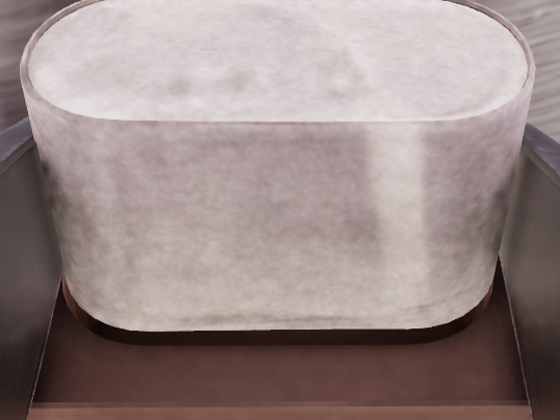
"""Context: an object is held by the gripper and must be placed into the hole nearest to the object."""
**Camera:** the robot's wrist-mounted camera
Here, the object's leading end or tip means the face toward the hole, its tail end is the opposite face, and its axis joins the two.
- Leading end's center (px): (282,252)
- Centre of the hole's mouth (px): (280,259)
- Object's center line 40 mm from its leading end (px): (280,65)
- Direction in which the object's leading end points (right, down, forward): [-0.03, 0.82, 0.57]
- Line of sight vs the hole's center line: 41°
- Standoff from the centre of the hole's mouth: 5.2 mm
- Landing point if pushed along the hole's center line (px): (282,272)
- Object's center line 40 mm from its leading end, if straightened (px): (281,63)
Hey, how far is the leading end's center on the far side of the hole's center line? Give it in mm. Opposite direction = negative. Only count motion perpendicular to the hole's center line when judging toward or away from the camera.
-3.0
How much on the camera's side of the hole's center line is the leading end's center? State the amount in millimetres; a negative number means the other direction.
3.0
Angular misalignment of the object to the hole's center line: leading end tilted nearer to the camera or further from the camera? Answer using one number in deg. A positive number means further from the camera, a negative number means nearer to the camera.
0
